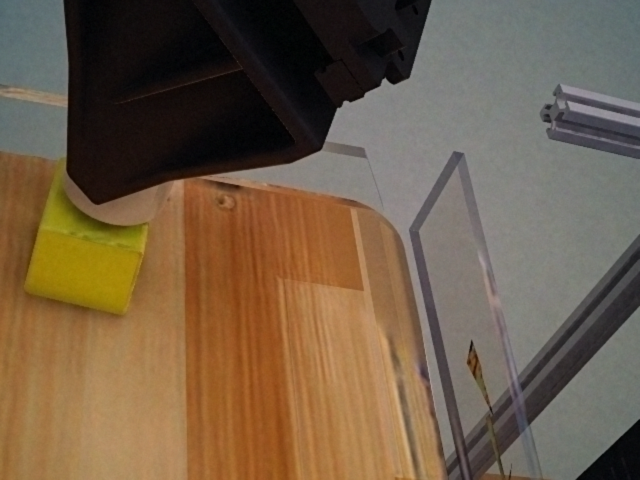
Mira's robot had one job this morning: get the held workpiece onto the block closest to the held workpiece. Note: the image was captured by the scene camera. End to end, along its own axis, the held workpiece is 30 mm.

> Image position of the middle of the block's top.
[101, 201]
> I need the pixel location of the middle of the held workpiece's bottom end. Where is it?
[114, 188]
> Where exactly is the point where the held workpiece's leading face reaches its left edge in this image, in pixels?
[62, 172]
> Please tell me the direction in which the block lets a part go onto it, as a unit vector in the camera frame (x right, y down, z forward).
[-0.35, 0.65, 0.67]
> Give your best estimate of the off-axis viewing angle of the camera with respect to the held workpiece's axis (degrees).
46°
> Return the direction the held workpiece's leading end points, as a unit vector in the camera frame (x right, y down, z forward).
[-0.37, 0.65, 0.66]
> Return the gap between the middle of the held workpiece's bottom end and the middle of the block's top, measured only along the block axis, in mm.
5.8 mm
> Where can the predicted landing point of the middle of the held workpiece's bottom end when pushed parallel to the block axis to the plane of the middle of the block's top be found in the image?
[110, 202]
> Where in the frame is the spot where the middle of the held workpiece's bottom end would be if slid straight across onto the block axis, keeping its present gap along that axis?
[105, 187]
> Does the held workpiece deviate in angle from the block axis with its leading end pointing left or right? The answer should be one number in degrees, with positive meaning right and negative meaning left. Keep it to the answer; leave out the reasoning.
-1
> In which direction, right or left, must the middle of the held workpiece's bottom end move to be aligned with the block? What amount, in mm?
Left, 2.3 mm
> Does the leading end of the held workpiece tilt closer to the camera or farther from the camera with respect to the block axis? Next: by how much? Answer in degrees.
0°
